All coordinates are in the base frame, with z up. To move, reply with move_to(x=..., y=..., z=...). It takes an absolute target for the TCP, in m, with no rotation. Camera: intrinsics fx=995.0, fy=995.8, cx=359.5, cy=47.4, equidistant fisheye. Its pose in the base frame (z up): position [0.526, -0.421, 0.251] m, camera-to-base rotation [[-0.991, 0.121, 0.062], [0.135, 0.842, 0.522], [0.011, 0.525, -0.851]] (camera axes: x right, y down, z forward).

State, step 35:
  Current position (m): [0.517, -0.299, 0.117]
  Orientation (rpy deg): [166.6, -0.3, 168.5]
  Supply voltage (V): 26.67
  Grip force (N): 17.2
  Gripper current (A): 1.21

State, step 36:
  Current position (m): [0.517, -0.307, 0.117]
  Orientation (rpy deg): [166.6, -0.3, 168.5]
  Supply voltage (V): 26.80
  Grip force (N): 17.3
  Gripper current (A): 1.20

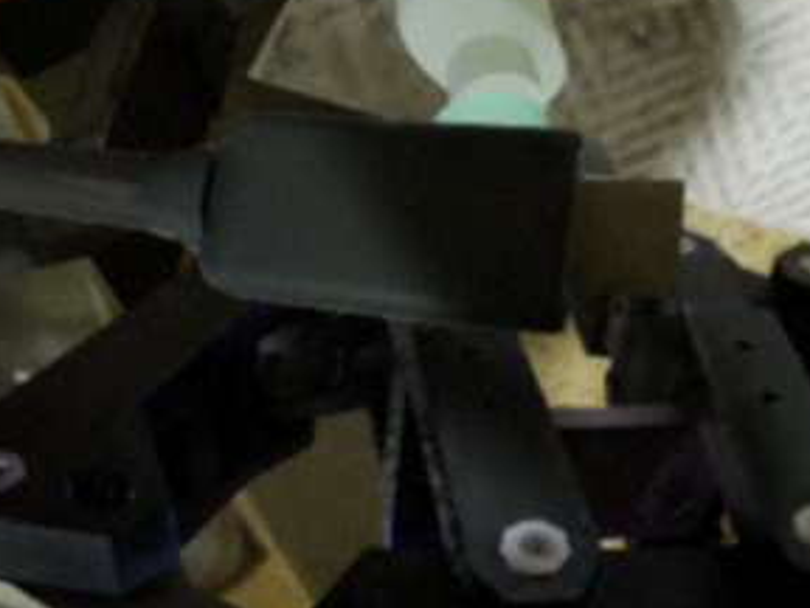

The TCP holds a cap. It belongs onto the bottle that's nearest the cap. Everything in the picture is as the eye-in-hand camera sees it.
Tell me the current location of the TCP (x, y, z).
[0.517, -0.307, 0.117]

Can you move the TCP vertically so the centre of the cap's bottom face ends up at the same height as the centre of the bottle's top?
move_to(x=0.517, y=-0.307, z=0.113)

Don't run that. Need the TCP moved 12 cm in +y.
move_to(x=0.517, y=-0.187, z=0.117)

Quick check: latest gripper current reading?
1.20 A
